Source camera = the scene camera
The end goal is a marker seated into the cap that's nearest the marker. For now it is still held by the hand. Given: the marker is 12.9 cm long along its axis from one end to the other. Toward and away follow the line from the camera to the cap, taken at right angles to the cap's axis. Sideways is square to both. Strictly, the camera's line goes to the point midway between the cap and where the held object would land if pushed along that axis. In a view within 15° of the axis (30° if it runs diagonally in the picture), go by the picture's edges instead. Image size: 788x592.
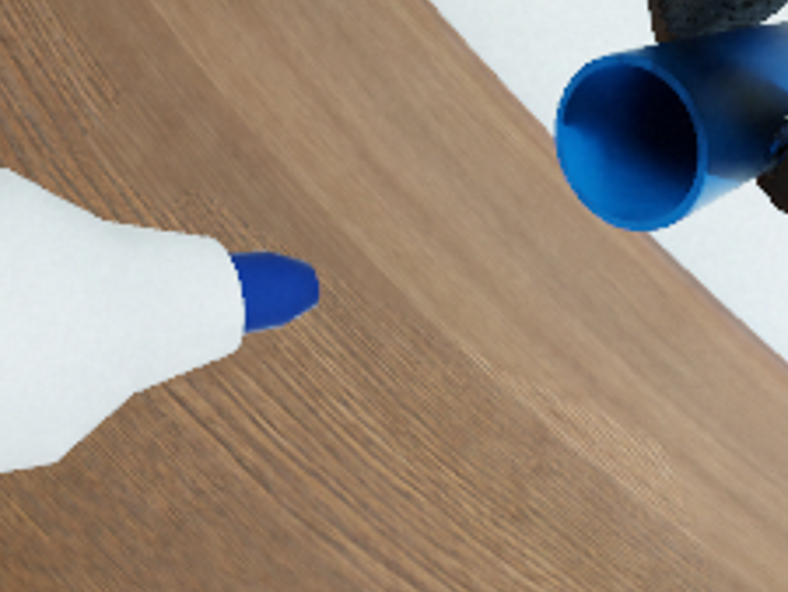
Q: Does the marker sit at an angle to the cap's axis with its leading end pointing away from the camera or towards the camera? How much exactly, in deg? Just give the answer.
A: towards, 3.2°

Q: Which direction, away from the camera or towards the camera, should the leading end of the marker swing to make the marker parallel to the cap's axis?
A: away

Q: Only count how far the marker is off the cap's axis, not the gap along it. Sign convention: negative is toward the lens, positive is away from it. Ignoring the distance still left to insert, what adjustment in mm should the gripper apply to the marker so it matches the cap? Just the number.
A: 0.9

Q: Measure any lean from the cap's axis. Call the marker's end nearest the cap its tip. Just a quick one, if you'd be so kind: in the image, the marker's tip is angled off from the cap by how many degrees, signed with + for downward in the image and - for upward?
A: +10.1°

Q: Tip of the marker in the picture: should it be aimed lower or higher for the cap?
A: higher

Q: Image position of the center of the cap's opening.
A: (627, 144)

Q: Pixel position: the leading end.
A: (316, 283)

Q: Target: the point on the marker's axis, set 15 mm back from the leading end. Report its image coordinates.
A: (66, 311)

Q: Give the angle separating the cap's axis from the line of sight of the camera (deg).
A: 33.8°

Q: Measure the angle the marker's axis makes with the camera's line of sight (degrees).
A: 57.1°

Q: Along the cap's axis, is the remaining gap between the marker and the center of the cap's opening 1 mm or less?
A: no

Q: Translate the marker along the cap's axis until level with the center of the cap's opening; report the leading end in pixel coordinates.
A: (642, 156)

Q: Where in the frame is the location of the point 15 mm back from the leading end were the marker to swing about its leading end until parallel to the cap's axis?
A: (88, 367)
